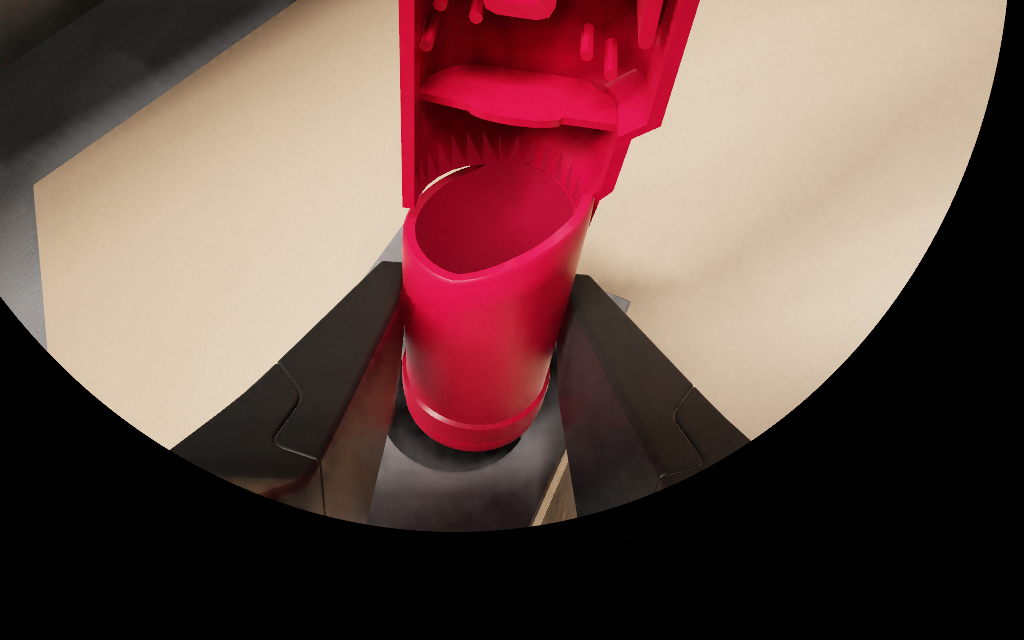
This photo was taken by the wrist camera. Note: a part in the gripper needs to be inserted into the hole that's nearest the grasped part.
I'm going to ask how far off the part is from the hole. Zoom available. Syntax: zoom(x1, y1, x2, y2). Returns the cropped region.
zoom(110, 10, 730, 630)
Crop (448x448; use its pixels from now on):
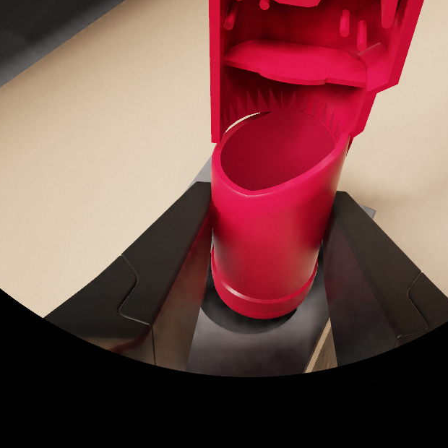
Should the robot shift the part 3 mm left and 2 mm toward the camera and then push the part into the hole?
Yes. It's already straight, so go ahead.
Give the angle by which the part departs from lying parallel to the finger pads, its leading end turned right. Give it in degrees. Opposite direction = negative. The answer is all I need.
0.0
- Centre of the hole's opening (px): (250, 283)
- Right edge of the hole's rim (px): (304, 286)
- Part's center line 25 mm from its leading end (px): (269, 219)
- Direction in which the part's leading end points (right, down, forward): [-0.10, 0.59, 0.80]
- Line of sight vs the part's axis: 30.7 deg
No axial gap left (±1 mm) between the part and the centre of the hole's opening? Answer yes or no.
Yes
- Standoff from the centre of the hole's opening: 1 mm
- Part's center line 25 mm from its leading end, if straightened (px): (267, 220)
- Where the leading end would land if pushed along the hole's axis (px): (262, 276)
